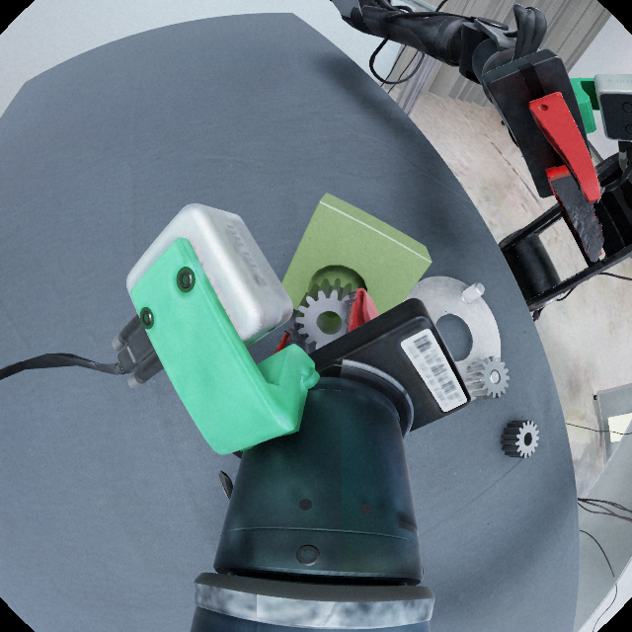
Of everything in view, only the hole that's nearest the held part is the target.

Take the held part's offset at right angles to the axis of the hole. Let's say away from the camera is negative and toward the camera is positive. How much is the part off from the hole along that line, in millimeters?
-3.0 mm

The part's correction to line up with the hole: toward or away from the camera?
Toward

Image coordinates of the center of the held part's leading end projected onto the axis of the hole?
(334, 304)

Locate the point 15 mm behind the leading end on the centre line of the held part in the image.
(330, 316)

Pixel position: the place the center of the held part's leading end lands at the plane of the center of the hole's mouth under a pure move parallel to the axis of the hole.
(336, 295)

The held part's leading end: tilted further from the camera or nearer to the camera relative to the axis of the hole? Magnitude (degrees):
further, 12°

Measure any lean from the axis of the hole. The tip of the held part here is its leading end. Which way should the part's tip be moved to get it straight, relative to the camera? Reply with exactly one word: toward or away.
toward

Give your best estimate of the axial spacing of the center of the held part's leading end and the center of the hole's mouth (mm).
16.9 mm

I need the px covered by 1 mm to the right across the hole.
1.4

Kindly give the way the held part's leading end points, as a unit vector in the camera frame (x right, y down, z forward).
[0.15, -0.39, 0.91]

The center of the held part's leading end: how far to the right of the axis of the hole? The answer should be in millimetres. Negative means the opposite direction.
-0.3

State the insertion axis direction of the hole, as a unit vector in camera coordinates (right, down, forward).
[0.19, -0.57, 0.80]

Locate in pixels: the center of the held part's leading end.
(333, 307)

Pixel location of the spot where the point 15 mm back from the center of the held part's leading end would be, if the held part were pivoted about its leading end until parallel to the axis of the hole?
(329, 320)

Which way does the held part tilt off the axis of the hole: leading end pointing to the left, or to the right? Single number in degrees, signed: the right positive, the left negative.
0

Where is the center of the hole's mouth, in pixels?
(337, 291)
